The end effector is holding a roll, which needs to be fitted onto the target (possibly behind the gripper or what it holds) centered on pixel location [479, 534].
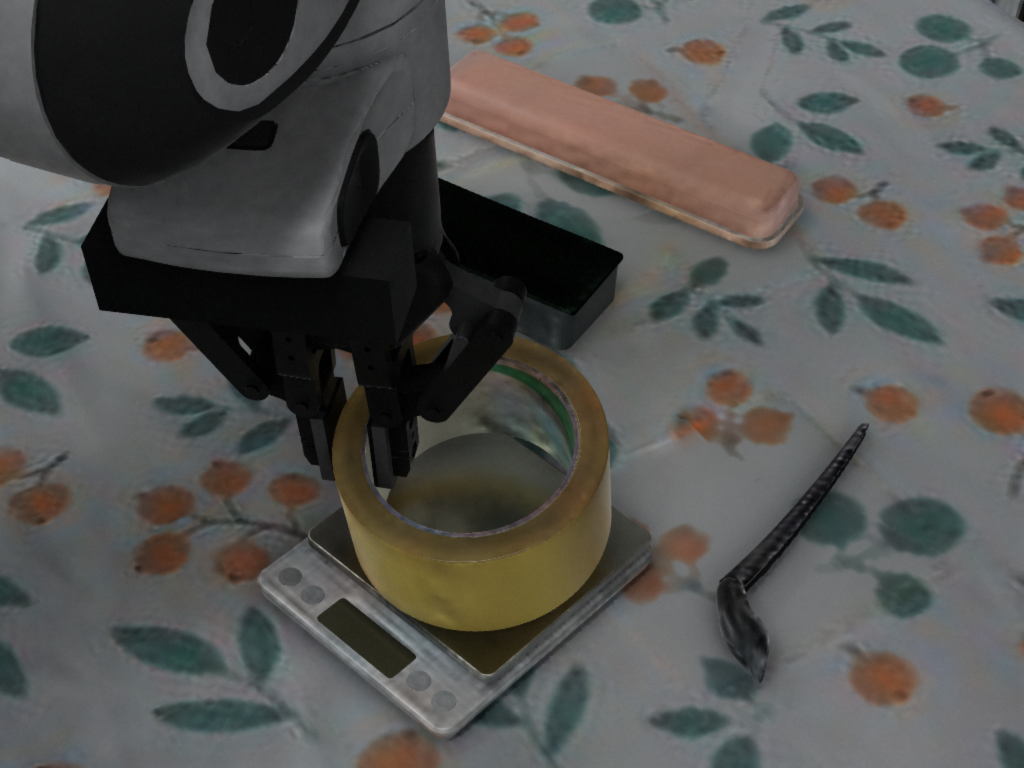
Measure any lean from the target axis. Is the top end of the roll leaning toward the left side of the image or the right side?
Left side

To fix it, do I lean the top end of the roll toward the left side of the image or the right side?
Right side

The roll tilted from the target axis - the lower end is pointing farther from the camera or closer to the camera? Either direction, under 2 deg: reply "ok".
Farther

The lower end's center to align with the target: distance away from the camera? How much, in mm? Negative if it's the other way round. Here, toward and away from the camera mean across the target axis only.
-0.5
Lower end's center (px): (481,515)
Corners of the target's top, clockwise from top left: (300,533), (473,408), (657,535), (487,681)
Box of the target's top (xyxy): [300, 408, 657, 681]
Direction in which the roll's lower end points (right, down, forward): [0.06, 0.58, 0.81]
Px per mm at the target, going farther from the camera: 1.9
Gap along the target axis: 11.3 mm
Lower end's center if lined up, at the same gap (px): (480,516)
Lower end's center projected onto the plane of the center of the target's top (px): (480,533)
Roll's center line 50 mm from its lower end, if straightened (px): (484,426)
